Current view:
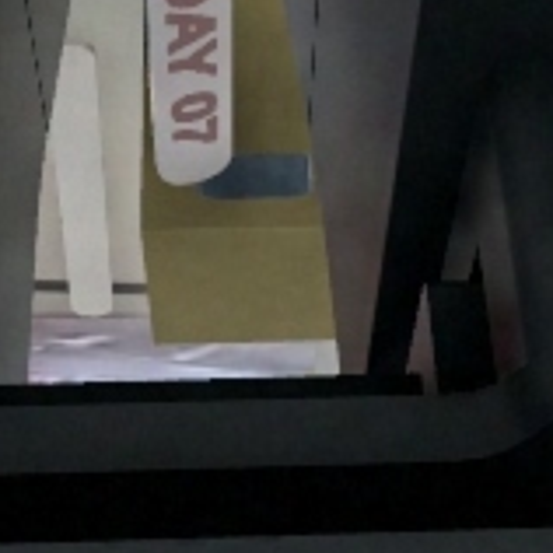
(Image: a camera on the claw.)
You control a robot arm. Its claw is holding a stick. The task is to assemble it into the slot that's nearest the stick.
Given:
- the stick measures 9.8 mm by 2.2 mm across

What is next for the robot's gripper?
Turn the stick 15° clockwise, as seen from its tail end. Shift the stick 8 mm to the right. Then slide it straight in.
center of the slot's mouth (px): (254, 176)
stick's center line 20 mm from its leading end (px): (191, 90)
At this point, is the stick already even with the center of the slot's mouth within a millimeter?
yes
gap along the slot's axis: 0 mm
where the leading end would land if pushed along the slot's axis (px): (194, 177)
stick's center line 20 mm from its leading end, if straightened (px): (189, 92)
